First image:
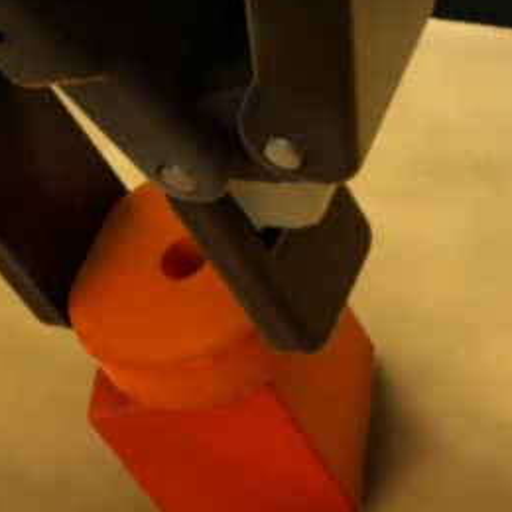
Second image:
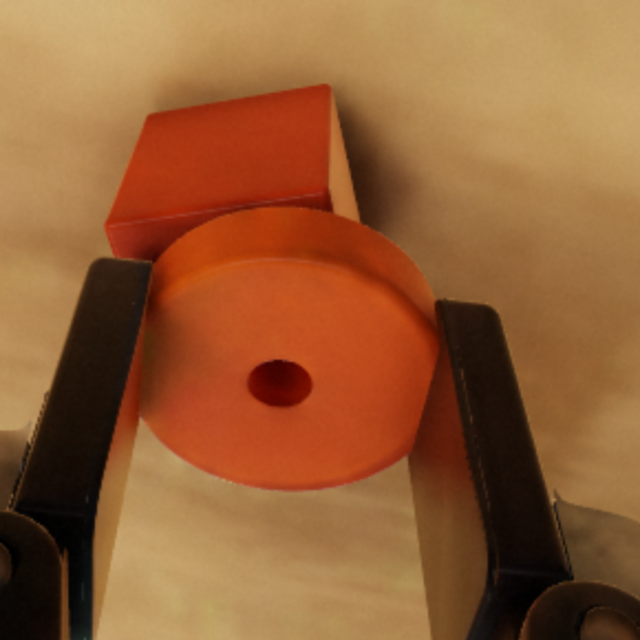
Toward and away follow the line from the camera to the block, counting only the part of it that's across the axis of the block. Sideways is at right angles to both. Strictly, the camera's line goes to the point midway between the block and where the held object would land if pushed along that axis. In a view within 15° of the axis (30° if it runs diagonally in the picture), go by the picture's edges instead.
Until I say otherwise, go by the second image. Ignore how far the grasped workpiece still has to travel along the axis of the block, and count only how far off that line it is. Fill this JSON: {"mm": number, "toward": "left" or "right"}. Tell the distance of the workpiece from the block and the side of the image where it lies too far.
{"mm": 5.4, "toward": "right"}

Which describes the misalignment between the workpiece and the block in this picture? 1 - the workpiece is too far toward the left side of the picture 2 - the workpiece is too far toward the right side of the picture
2

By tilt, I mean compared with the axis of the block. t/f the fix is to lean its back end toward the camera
true

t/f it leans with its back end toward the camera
false

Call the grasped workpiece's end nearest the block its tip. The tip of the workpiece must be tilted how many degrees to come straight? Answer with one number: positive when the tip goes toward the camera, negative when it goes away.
-4.5°

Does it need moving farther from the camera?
Yes.
